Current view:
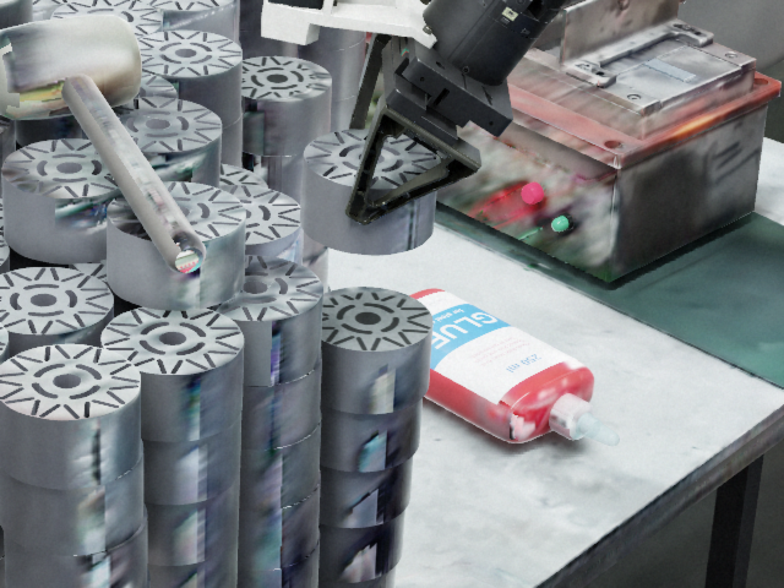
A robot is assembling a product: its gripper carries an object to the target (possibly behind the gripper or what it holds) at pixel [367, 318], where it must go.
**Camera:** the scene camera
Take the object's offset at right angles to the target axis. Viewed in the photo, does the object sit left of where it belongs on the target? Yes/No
Yes
